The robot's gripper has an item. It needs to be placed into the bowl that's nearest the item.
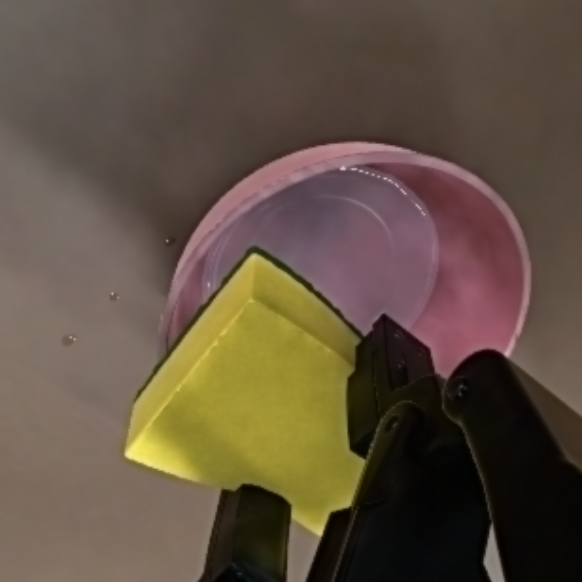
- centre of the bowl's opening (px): (354, 345)
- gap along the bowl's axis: 11.0 mm
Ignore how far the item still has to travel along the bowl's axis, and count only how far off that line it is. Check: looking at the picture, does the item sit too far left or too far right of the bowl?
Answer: Too far left
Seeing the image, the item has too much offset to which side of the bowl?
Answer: The left
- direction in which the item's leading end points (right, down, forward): [-0.09, -0.63, 0.77]
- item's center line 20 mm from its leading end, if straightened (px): (328, 433)
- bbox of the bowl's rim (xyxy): [169, 164, 525, 470]
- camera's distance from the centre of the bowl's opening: 21.7 cm
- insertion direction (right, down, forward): [-0.24, -0.64, 0.73]
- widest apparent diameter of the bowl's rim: 373 px
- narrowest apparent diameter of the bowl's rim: 283 px
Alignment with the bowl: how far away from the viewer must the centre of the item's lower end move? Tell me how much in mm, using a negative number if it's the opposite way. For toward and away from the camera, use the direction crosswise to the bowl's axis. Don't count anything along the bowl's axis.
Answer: -3.3
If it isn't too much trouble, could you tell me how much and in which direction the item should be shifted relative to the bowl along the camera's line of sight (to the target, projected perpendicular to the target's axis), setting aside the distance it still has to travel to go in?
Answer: 3.3 mm toward the camera
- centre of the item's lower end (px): (313, 392)
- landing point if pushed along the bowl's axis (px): (306, 373)
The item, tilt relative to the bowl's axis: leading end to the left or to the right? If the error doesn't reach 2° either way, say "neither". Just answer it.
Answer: right
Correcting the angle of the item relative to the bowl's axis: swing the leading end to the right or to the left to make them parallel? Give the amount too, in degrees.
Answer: left, 8°
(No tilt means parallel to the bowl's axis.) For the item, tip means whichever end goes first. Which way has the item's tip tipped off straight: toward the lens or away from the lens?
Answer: Away from the lens, by 5°.
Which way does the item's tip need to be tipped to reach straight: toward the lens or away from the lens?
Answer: Toward the lens, by 5°.
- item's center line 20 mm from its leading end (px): (319, 432)
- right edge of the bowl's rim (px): (525, 272)
